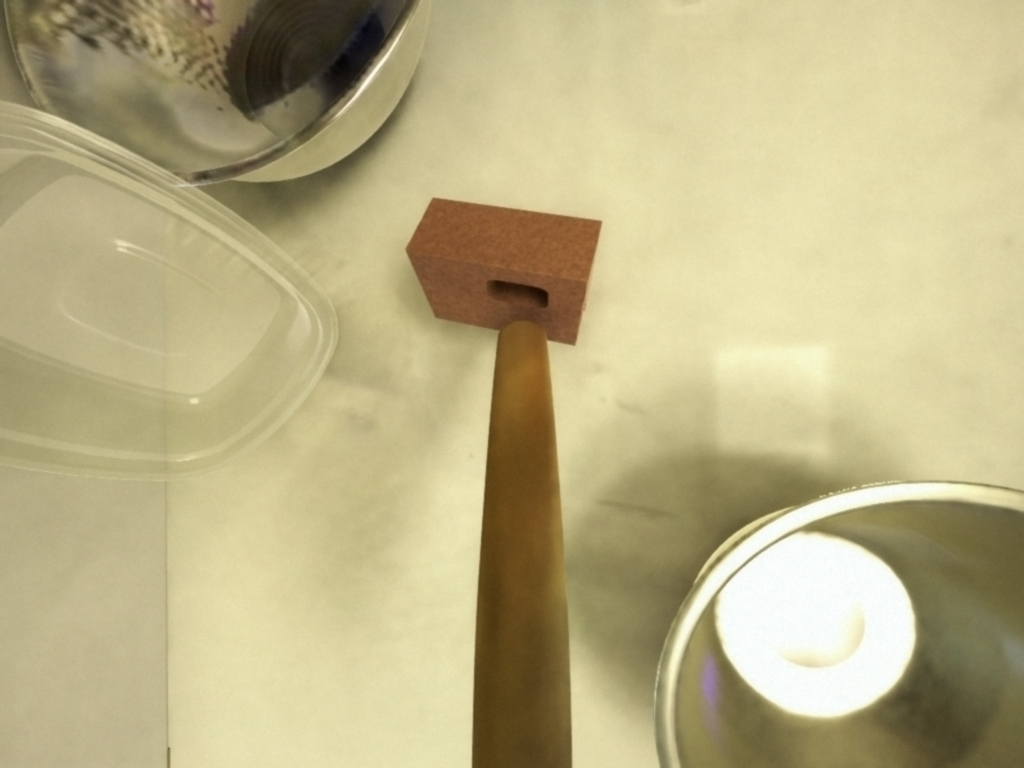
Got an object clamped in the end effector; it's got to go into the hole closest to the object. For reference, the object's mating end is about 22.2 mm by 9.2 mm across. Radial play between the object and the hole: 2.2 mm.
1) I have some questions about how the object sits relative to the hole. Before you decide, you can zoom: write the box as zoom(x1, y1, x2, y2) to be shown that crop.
zoom(310, 220, 630, 540)
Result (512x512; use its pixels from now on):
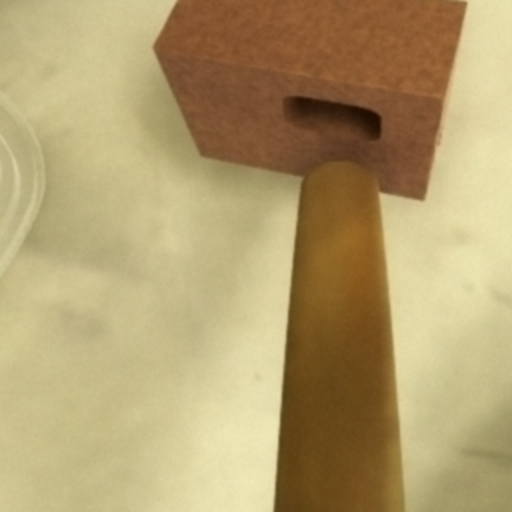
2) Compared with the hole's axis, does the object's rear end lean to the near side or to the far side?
near side
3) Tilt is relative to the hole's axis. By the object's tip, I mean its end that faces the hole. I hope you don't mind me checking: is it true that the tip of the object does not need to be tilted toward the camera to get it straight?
No
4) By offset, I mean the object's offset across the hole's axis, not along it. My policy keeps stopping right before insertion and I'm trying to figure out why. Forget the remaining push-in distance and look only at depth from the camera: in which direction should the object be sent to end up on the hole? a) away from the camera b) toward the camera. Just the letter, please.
b
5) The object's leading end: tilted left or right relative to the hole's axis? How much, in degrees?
12 degrees left
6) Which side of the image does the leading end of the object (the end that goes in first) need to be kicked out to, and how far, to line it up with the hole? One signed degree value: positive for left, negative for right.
-12°
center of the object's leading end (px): [339, 172]
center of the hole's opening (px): [331, 118]
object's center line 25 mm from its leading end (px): [339, 243]
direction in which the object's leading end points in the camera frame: [0.02, -0.81, 0.59]
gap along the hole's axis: 7.7 mm
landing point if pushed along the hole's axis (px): [346, 150]
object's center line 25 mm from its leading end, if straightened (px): [315, 251]
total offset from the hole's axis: 13.3 mm
